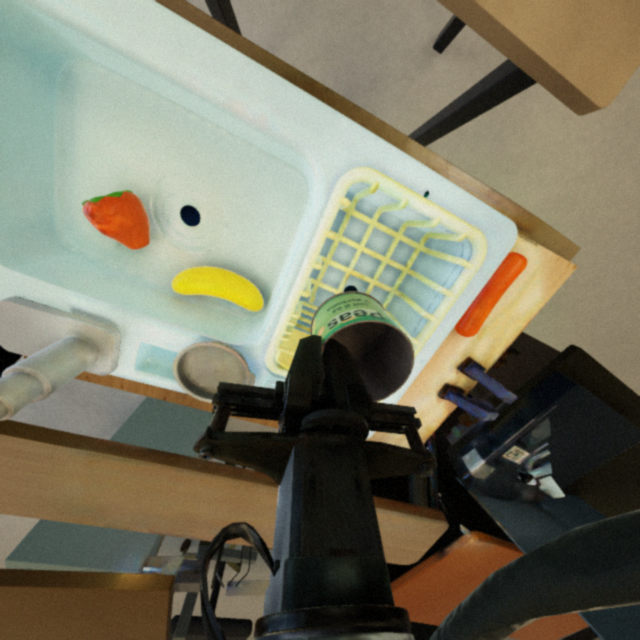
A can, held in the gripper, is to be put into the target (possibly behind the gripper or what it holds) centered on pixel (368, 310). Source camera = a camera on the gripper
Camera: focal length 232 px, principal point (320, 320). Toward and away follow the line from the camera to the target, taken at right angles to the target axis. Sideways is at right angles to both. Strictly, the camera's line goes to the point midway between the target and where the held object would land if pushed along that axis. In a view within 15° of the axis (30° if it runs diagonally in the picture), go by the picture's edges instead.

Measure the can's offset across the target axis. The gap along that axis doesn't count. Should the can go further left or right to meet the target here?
right
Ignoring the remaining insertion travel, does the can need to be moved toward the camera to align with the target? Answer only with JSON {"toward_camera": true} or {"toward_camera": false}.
{"toward_camera": true}
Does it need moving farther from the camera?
No.
